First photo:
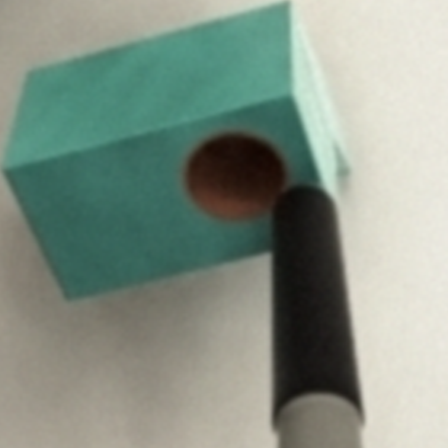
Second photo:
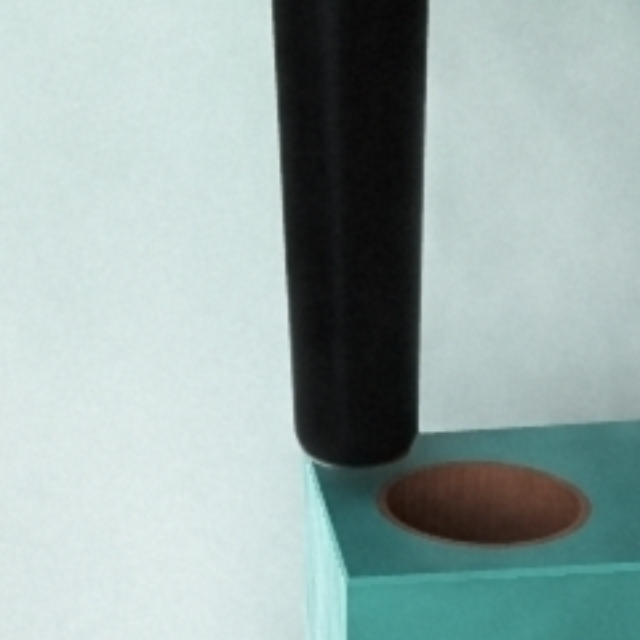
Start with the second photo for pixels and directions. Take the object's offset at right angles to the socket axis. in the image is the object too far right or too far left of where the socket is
too far left

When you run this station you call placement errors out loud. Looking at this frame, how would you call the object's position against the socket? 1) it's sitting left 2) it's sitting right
1

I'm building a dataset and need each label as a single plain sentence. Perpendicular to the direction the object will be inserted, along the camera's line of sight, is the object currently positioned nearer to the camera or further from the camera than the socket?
It is positioned further from the camera.

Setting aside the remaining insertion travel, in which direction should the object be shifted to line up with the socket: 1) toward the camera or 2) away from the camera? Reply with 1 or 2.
1
